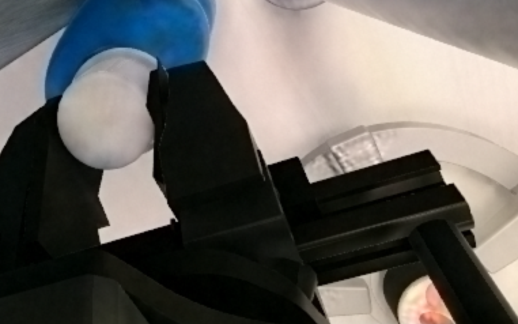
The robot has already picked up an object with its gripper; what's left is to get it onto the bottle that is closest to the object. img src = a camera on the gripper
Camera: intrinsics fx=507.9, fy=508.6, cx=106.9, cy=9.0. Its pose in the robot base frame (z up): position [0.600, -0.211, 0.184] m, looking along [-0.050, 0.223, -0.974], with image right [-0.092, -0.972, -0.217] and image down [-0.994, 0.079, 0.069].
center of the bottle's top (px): [102, 82]
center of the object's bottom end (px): [124, 99]
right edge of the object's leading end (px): [177, 102]
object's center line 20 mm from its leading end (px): [107, 117]
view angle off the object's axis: 15°
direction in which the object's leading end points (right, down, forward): [0.21, -0.01, 0.98]
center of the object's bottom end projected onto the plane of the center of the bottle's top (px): [127, 96]
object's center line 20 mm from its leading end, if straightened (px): [106, 122]
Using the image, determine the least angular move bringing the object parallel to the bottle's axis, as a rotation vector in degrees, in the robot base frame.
[-1, -3, 0]
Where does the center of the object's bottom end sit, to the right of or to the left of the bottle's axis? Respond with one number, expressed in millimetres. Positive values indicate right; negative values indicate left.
+6.3
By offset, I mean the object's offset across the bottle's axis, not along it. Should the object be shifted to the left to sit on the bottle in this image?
Yes
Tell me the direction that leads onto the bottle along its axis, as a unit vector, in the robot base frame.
[0.00, 0.00, -1.00]
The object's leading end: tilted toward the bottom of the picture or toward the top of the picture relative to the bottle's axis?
down
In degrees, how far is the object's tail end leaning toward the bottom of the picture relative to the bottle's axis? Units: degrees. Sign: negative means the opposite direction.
-3
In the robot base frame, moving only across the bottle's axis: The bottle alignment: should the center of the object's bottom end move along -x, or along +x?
+x
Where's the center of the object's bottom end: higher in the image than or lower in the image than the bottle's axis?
lower
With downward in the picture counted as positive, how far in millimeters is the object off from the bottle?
+3.3 mm
